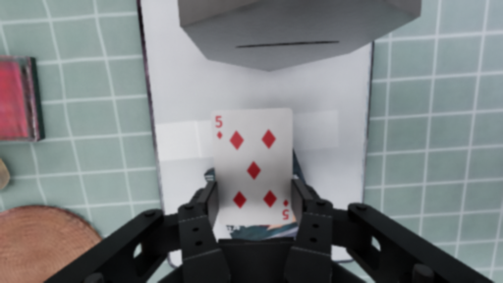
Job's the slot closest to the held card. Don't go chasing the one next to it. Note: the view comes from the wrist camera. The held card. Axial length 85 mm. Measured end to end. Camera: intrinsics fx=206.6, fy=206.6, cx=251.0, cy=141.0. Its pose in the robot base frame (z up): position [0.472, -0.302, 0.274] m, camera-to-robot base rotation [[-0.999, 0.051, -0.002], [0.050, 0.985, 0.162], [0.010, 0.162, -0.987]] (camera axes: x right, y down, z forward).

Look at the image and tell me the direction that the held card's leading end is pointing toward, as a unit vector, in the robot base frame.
[-0.01, -1.00, 0.02]
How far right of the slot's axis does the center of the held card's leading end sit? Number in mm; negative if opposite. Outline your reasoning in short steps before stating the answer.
Leading end at (251, 109), slot at (287, 44)
Gap along the axis ≈ 34.6 mm
Pushed straight in, it lands at (248, 54)
Its miss has a component of 38.9 px left
Scale that way ≈ 1.68 px/mm
Offset = 38.9 / 1.68 = 23.2 mm
Answer: -23.2
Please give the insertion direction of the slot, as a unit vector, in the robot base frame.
[0.00, -1.00, 0.00]
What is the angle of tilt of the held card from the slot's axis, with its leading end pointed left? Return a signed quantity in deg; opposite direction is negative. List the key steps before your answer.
Leading end at (251, 109)
50 mm back along its center line: (254, 179)
If it were straight, that would be at (255, 180)
The difference has a component of 1.2 px left
At about 1.4 px/mm, that's 1.2 / 1.4 = 0.9 mm
Its tail end leans asin(0.9 / 50) = 1° that way, so its leading end points right
Answer: -1
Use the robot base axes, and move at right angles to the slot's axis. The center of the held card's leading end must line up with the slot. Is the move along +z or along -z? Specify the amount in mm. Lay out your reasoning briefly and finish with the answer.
Move right ≈ 23.1 mm, along [-1.00, 0.00, 0.09]
Move farther from the camera ≈ -17.0 mm, along [-0.09, 0.00, -1.00]
z: 23.1 × 0.09 + -17.0 × -1.0 = 19.1 mm
Answer: +z, 19.1 mm
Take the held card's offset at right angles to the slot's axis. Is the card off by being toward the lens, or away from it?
Away from the lens, 17.0 mm.
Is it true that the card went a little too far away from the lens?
Yes
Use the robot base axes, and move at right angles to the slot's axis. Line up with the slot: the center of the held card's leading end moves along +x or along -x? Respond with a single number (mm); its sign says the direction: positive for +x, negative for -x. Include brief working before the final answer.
Move right ≈ 23.1 mm, along [-1.00, 0.00, 0.09]
Move farther from the camera ≈ -17.0 mm, along [-0.09, 0.00, -1.00]
x: 23.1 × -1.0 + -17.0 × -0.09 = -21.6 mm
Answer: -21.6
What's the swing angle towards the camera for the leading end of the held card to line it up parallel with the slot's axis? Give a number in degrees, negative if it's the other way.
-1
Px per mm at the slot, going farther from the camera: 0.6
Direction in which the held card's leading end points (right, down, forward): [-0.03, -0.98, -0.18]
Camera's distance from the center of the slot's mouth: 12.8 cm
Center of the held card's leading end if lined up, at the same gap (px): (288, 107)
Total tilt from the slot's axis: 2°
